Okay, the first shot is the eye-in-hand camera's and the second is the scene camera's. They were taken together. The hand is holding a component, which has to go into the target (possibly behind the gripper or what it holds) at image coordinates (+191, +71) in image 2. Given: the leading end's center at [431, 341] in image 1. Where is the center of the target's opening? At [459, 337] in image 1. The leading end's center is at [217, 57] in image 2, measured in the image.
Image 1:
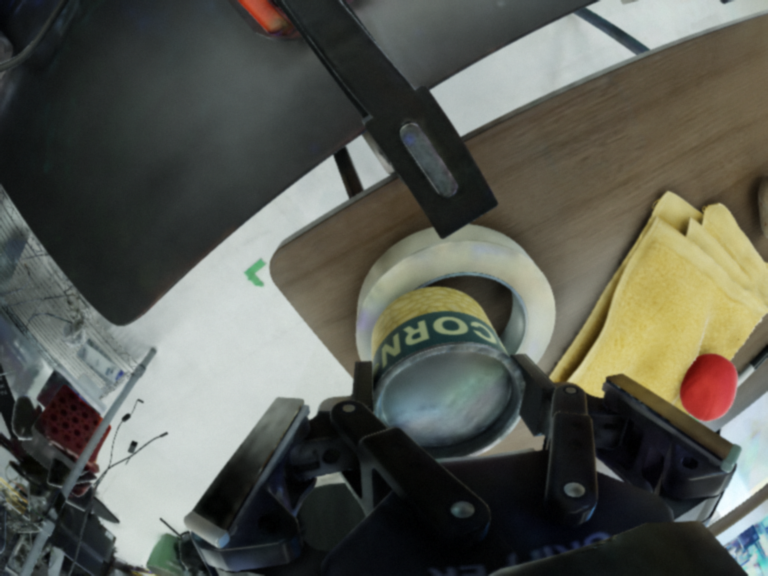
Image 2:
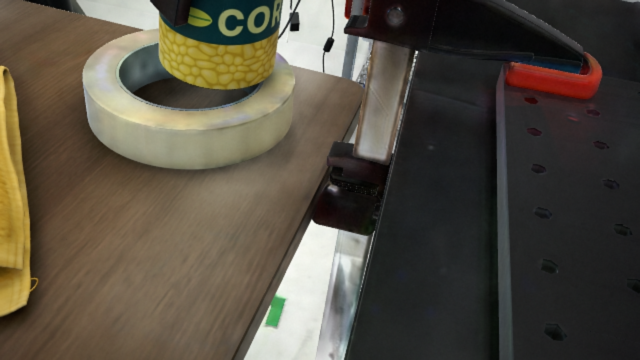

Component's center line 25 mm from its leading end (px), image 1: [438, 368]
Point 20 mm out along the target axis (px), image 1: [467, 360]
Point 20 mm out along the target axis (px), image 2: [191, 38]
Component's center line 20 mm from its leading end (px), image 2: [219, 25]
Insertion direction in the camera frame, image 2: [-0.11, 0.79, 0.61]
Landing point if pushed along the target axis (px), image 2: [217, 65]
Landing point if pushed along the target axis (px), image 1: [430, 336]
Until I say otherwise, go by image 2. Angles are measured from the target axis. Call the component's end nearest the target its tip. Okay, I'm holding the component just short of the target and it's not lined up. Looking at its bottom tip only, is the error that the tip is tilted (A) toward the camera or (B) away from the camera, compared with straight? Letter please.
B
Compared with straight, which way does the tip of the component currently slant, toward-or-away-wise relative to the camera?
Away from the camera
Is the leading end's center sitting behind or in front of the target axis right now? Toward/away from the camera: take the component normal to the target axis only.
Behind
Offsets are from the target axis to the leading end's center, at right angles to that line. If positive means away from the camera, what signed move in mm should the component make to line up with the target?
-8.2 mm
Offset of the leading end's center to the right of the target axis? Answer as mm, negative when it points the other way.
+14.2
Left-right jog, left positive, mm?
14.2 mm
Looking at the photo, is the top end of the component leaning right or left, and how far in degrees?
Right, 2°
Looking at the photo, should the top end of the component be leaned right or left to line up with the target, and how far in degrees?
Left, 2°
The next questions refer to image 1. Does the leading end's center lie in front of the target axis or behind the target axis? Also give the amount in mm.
6.1 mm in front
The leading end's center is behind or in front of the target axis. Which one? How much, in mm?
6.1 mm in front
